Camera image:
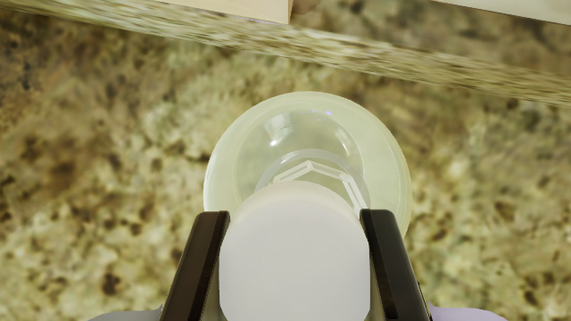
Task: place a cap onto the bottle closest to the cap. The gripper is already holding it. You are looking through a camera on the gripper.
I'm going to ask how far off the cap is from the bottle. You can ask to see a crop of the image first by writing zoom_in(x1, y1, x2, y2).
zoom_in(140, 41, 420, 321)
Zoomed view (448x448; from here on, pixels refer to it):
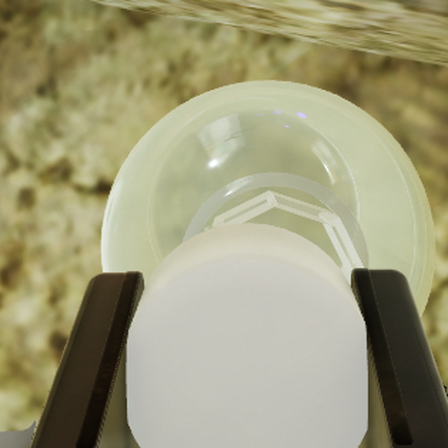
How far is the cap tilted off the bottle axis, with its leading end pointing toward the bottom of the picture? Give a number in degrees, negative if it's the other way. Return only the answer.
-6
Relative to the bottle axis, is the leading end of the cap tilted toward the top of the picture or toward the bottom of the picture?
up
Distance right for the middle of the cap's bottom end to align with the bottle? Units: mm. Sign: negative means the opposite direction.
4
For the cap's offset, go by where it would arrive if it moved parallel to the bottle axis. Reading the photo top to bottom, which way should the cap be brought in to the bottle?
Toward the top
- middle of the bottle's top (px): [279, 284]
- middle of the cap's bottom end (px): [247, 333]
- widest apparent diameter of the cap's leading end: 226 px
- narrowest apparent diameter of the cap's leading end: 218 px
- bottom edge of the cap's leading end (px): [247, 441]
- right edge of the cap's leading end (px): [361, 334]
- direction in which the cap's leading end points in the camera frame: [0.01, -0.14, 0.99]
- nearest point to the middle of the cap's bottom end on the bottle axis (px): [281, 288]
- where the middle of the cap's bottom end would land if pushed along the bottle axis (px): [247, 327]
